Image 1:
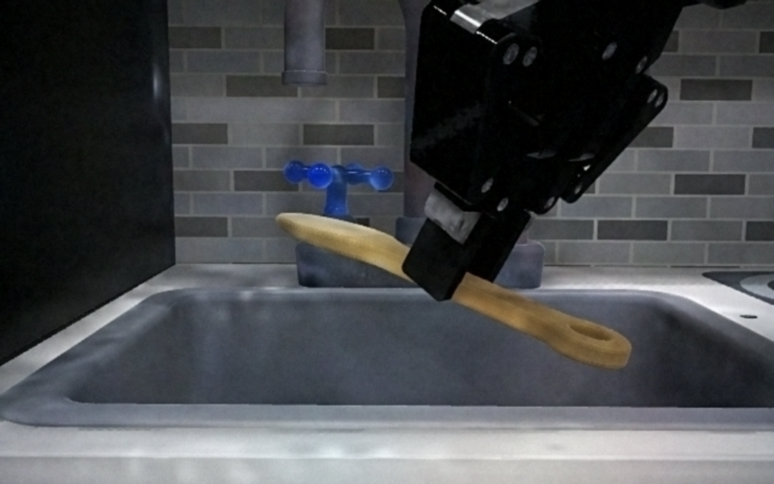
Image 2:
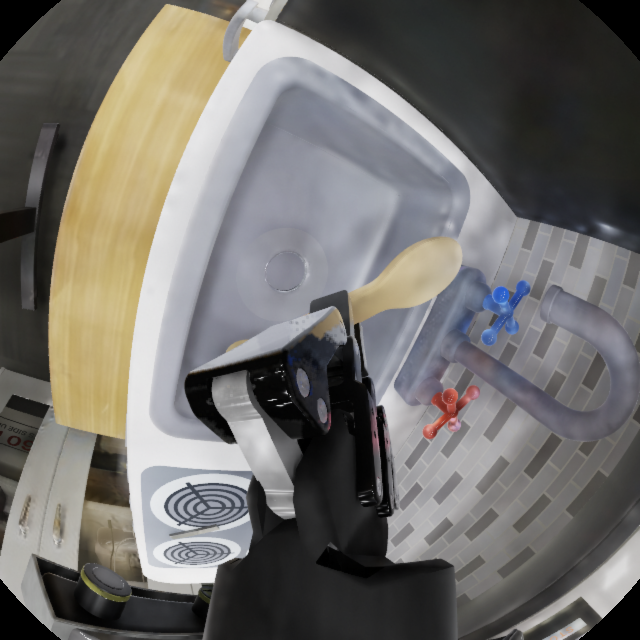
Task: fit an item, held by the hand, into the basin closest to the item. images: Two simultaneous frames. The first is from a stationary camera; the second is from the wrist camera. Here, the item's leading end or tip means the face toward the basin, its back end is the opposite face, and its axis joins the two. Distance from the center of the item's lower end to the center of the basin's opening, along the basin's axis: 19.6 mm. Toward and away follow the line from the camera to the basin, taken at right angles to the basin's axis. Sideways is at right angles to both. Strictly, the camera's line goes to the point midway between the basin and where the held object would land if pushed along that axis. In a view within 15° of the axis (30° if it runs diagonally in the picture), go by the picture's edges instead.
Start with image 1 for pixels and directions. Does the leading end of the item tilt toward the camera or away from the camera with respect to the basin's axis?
away

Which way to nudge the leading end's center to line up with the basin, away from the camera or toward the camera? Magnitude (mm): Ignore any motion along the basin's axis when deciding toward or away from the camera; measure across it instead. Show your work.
Image 1: leading end at (427, 282), basin at (430, 334)
Image 2: leading end at (346, 306), basin at (328, 296)
Let g be the gap along the axis, d the offset away from image 1's camera, and s the offset to the right in image 1
s ≈ -1.5 mm
In image 1 it looks 19.4 mm out along the axis: 0.97 g + 0.25 d = 19.4
In image 2 it looks 11.7 mm out along the axis: 0.53 g + 0.82 d + 0.2 s = 11.7
Solving: g = 19.5 mm, d = 2.0 mm
So: 2.0 mm toward
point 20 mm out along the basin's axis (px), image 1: (430, 282)
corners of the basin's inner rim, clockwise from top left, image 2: (286, 71), (463, 193), (350, 432), (168, 422)
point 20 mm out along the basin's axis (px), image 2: (342, 308)
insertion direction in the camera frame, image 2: [-0.40, -0.39, 0.83]
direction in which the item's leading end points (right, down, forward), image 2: [-0.23, -0.57, 0.79]
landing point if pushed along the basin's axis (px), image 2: (331, 295)
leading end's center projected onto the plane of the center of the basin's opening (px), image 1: (426, 332)
